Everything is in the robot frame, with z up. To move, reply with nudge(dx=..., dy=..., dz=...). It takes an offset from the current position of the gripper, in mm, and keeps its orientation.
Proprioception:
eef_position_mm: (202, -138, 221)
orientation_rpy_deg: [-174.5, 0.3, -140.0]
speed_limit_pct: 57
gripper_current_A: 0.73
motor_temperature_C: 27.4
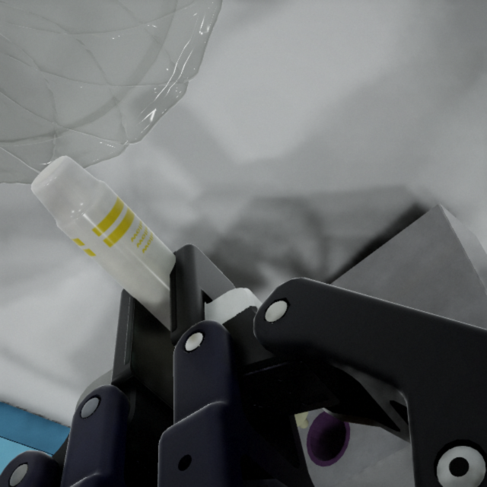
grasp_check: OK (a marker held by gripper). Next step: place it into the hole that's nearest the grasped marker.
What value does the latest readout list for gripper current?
0.73 A
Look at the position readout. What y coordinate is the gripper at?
-138 mm
